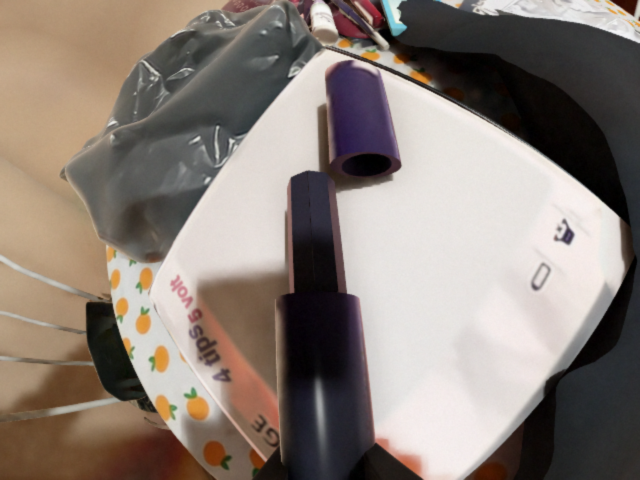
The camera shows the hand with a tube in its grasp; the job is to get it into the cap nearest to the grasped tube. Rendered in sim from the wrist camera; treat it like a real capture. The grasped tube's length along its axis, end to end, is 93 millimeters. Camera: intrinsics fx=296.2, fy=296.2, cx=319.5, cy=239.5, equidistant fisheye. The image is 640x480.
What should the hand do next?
Tilt the tube's tail end 2.4° left and 12.0° to the far side, pivoting on its leading end. Move the tube 16 mm right and 2 mm to the near side. Then guide it straight in.
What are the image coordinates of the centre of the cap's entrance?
[366, 165]
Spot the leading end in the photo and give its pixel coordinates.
[310, 184]
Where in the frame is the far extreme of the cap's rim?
[365, 176]
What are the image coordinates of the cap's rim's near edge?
[368, 152]
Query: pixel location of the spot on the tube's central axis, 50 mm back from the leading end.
[323, 369]
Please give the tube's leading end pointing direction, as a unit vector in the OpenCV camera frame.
[-0.07, -0.90, 0.43]
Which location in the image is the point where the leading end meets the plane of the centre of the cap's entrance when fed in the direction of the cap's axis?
[310, 172]
